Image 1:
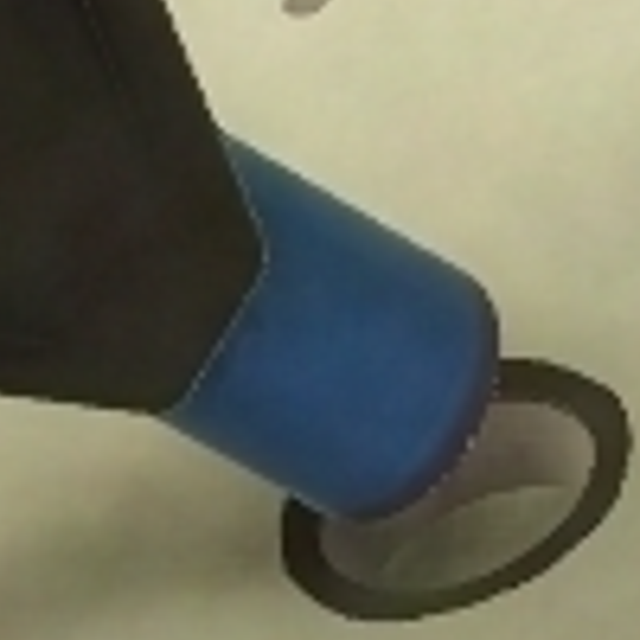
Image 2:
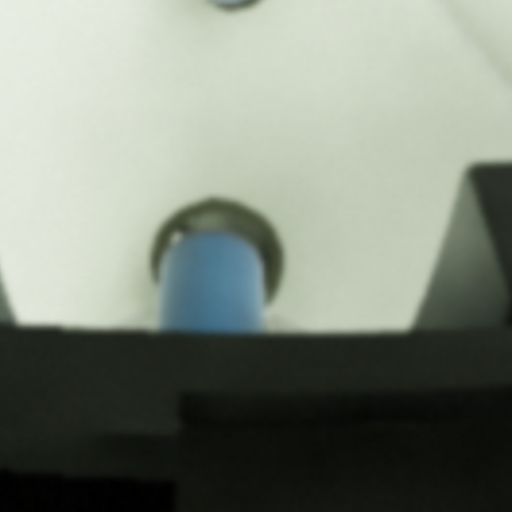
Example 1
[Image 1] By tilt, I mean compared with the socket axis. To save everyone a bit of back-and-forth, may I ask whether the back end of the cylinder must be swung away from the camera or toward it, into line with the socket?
Away

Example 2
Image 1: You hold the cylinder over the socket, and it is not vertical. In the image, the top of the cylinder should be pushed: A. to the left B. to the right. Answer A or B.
B
